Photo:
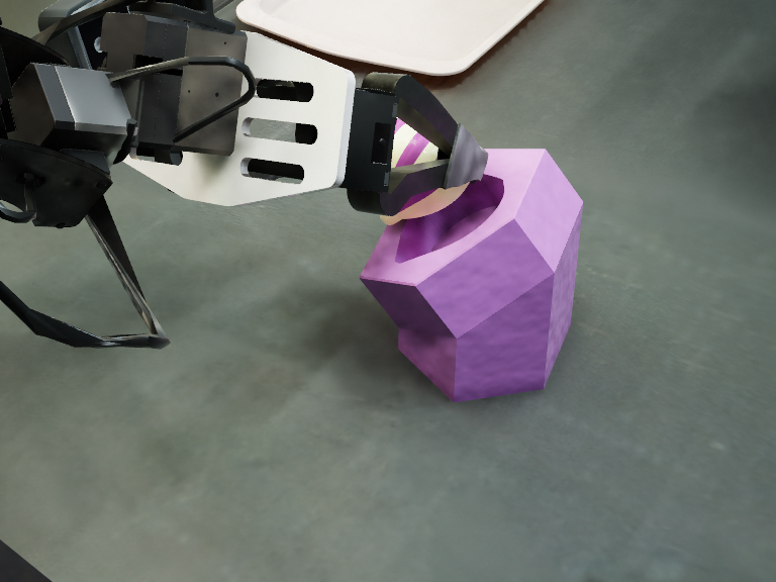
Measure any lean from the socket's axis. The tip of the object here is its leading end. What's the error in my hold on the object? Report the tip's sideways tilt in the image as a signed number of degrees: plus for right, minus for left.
8°
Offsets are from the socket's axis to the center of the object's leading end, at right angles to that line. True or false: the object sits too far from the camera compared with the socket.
True
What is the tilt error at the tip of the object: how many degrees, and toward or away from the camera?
19° away from the camera
